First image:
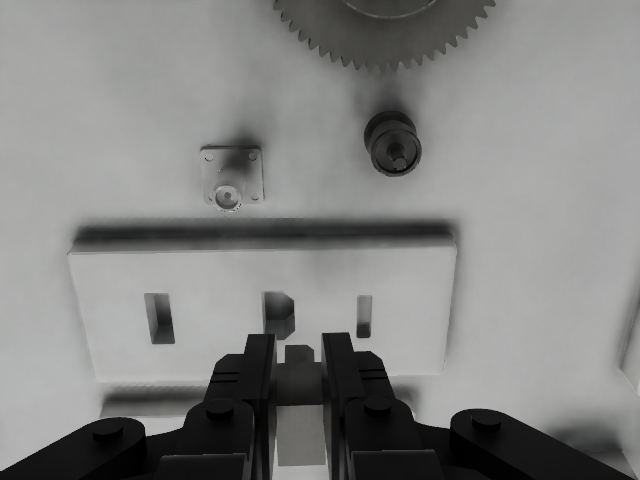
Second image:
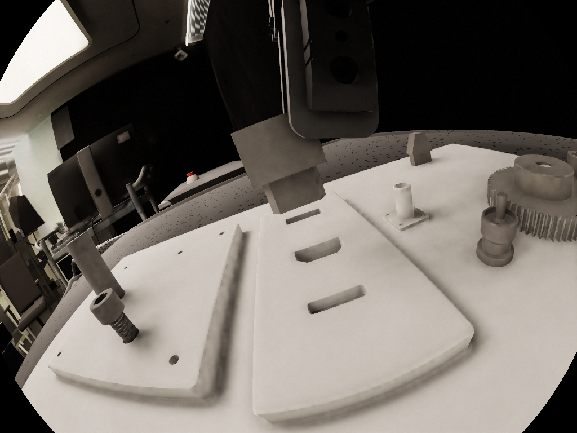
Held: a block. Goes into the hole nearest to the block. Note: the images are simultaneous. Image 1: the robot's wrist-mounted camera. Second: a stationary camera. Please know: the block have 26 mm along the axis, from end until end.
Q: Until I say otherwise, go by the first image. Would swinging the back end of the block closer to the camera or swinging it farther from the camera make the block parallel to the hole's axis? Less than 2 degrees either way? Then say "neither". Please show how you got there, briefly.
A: Leading end at [300, 367]
20 mm back along its center line: [300, 419]
If it were straight, that would be at [300, 418]
The difference has a component of 1.3 px farther from the camera
At about 2.9 px/mm, that's 1.3 / 2.9 = 0.4 mm
Its back end leans asin(0.4 / 20) = 1° that way, so its leading end points closer to the camera
So: neither

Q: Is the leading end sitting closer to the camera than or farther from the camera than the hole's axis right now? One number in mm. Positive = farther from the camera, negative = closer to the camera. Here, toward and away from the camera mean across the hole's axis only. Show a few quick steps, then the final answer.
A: The first image: leading end at [300, 367], hole at [278, 316]
The second image: leading end at [299, 202], hole at [319, 250]
Let g be the gap along the axis, d the offset away from the first image's camera, and s the offset to the right in the first image
s ≈ 7.0 mm
In the first image it looks 14.1 mm out along the axis: 0.58 g + 0.82 d - 0.02 s = 14.1
In the second image it looks 15.5 mm out along the axis: 0.85 g - 0.01 d - 0.53 s = 15.5
Solving: g = 22.6 mm, d = 1.4 mm
So: 1.4

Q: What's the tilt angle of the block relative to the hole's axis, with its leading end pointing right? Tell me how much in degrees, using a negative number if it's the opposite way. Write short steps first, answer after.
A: Leading end at [300, 367]
20 mm back along its center line: [300, 419]
If it were straight, that would be at [300, 418]
The difference has a component of 0.5 px right
At about 3.88 px/mm, that's 0.5 / 3.88 = 0.1 mm
Its back end leans asin(0.1 / 20) = 0° that way
So: 0
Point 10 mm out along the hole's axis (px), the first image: [277, 335]
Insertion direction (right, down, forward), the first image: [-0.02, -0.47, 0.88]
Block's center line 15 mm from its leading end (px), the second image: [282, 155]
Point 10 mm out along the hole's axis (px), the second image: [312, 227]
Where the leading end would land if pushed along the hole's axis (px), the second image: [318, 261]
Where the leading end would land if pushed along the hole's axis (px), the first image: [300, 321]

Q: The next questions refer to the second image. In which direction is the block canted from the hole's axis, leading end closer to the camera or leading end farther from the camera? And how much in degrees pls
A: 0 degrees

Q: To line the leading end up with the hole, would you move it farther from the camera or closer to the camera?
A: Farther
